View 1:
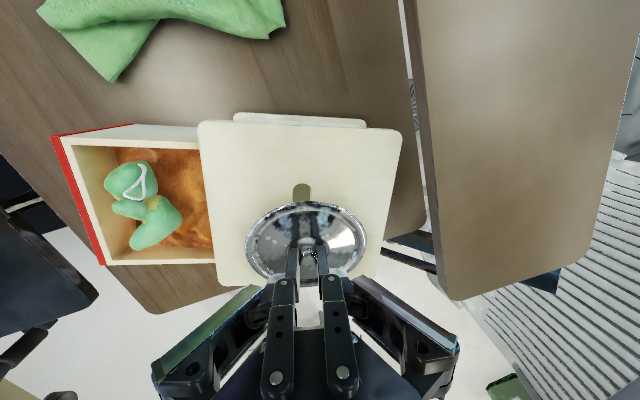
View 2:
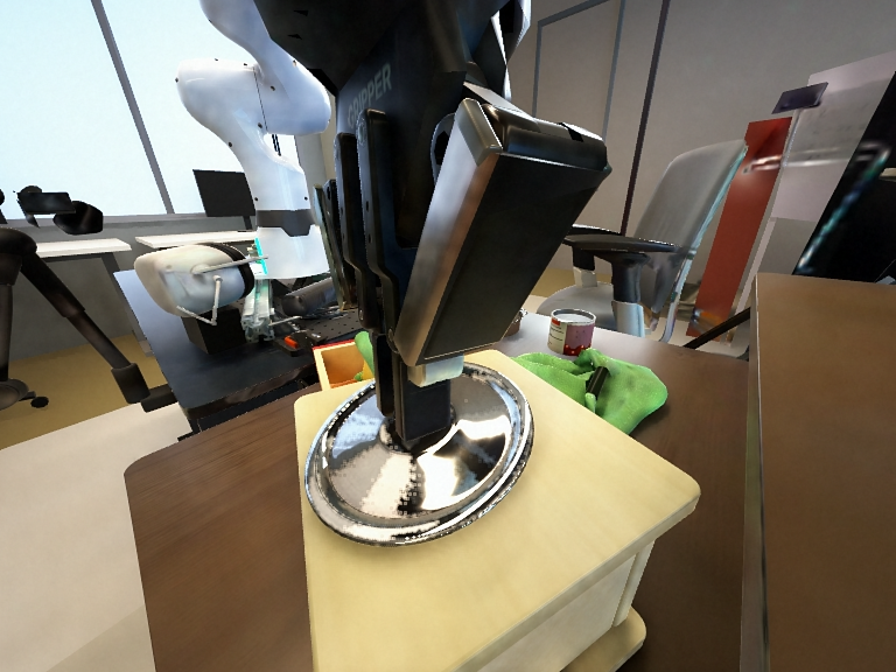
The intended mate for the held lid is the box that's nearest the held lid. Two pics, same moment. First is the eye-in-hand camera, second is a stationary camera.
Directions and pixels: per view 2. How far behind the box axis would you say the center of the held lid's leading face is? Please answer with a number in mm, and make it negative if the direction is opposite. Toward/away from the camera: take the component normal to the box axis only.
-12.7

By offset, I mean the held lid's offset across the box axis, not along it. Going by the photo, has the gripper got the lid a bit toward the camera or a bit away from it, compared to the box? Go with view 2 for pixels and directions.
A bit toward the camera, 12.7 mm.

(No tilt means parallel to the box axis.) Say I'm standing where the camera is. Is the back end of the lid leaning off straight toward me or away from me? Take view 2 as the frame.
Toward

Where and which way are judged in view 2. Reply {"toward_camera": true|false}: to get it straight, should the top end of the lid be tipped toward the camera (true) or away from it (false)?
{"toward_camera": false}

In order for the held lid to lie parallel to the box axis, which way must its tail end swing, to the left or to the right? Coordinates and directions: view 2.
right

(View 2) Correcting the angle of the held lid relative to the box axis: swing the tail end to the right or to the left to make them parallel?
right

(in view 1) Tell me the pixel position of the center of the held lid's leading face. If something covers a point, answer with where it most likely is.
(307, 248)

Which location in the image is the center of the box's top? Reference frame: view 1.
(302, 216)

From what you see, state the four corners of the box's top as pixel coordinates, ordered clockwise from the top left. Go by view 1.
(193, 119), (405, 130), (375, 282), (218, 287)

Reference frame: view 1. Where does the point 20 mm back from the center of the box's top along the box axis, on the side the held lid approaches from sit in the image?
(303, 229)

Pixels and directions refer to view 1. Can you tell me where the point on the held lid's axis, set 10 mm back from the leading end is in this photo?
(307, 258)

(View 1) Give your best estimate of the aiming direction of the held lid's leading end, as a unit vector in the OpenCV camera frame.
[-0.10, -0.58, 0.81]

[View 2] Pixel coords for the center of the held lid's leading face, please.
(419, 428)

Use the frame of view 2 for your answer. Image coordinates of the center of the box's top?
(458, 433)

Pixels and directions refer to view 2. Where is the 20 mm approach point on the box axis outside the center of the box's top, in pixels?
(458, 400)

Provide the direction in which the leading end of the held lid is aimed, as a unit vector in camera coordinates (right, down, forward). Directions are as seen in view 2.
[0.20, 0.86, 0.47]

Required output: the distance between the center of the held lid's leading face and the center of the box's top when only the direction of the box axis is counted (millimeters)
14.5

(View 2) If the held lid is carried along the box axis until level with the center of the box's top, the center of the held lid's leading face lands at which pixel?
(421, 453)

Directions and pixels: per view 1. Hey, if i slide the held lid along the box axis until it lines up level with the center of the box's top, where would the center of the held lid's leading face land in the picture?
(306, 239)
